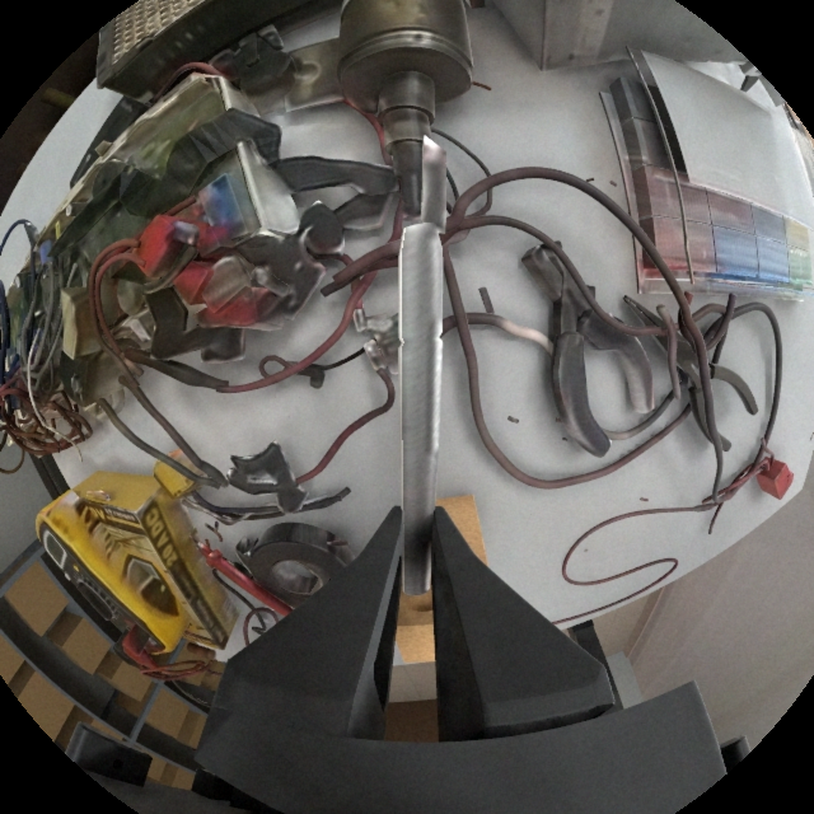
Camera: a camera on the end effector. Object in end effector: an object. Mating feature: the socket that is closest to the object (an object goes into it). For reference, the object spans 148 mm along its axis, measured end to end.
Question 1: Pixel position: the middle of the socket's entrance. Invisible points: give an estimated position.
[424, 602]

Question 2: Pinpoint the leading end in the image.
[415, 592]

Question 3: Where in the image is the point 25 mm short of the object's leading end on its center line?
[416, 554]

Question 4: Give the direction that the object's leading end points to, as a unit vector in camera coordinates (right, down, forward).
[0.00, 0.90, 0.43]

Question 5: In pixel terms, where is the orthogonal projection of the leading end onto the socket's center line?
[422, 592]

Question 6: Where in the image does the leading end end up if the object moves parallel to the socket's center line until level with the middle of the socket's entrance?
[417, 601]

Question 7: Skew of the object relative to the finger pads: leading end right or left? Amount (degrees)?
Right, 0.2°

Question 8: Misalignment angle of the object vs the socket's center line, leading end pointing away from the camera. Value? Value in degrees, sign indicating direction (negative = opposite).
6.6

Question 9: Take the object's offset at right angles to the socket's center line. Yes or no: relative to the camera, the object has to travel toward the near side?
Yes

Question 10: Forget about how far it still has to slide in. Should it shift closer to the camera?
Yes

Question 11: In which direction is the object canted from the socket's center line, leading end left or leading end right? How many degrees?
Left, 7.6°

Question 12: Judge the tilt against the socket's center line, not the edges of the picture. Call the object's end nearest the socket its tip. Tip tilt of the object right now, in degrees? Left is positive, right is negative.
+7.6°
